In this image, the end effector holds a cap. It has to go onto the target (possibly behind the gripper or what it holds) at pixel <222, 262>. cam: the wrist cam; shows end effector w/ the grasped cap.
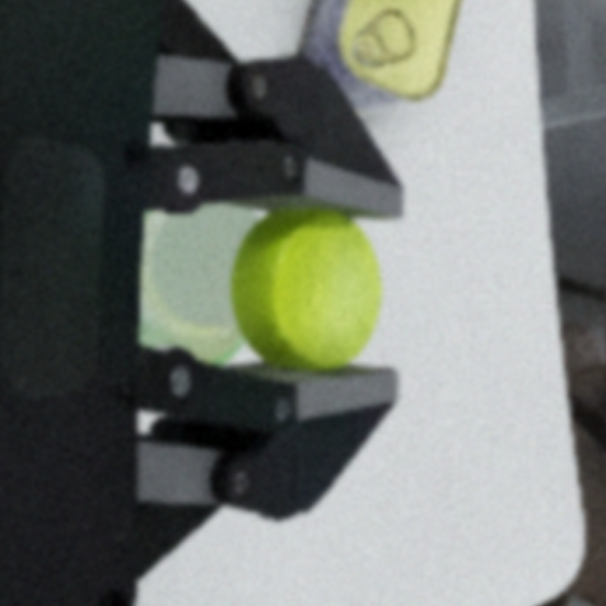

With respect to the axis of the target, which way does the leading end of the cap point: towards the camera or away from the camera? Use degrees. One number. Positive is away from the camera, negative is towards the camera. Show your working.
Leading end at [292, 288]
10 mm back along its center line: [326, 289]
If it were straight, that would be at [315, 288]
The difference has a component of 11.8 px away from the camera
At about 4.65 px/mm, that's 11.8 / 4.65 = 2.5 mm
Its tail end leans asin(2.5 / 10) = 14° that way, so its leading end points towards the camera
Answer: -14
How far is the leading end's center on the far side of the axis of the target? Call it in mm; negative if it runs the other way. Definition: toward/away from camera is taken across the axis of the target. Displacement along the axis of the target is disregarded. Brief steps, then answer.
Leading end at [292, 288], target at [222, 262]
Gap along the axis ≈ 15.2 mm
Pushed straight on, it lands at [261, 289]
Its miss has a component of 36.6 px away from the camera
Scale that way ≈ 4.31 px/mm
Offset = 36.6 / 4.31 = 8.5 mm
Answer: 8.5
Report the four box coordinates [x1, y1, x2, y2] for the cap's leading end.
[230, 208, 347, 369]
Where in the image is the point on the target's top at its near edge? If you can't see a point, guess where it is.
[163, 265]
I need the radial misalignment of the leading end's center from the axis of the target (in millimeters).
10.3 mm
